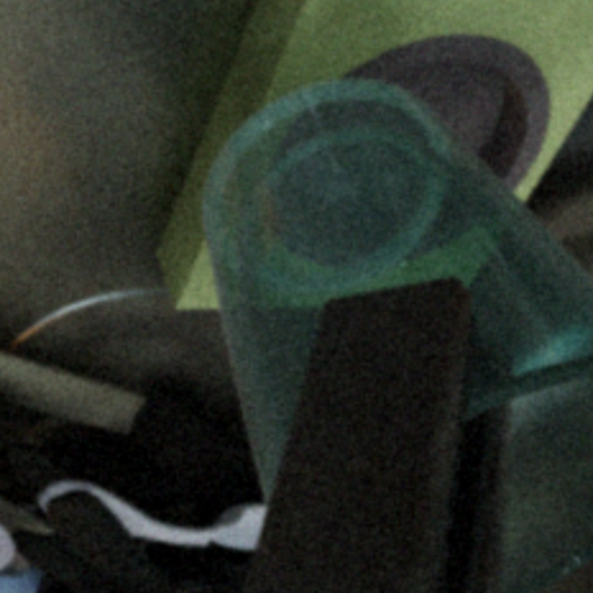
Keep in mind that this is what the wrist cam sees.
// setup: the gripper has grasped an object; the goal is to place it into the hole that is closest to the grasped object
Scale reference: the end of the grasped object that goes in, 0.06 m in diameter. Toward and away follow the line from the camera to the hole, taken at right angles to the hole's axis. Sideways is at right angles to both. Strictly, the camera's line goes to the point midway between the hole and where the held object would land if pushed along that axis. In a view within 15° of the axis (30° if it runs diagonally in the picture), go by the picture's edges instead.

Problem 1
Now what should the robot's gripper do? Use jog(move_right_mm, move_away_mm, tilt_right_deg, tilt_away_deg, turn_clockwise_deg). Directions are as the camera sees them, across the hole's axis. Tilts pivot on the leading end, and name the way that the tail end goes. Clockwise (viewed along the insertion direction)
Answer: jog(20.3, 15.3, -1, 8, 0)
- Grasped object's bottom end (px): (327, 186)
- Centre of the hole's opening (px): (414, 162)
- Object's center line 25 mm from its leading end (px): (365, 258)
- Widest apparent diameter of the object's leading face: 256 px
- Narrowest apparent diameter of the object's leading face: 191 px
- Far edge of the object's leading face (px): (373, 260)
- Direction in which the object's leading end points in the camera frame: [-0.30, -0.54, 0.79]
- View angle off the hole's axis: 51°
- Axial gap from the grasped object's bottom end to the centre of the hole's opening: 5.9 mm
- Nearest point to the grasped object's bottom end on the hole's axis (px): (424, 179)
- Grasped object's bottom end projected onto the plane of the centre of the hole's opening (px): (318, 168)
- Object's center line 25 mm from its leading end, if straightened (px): (369, 267)
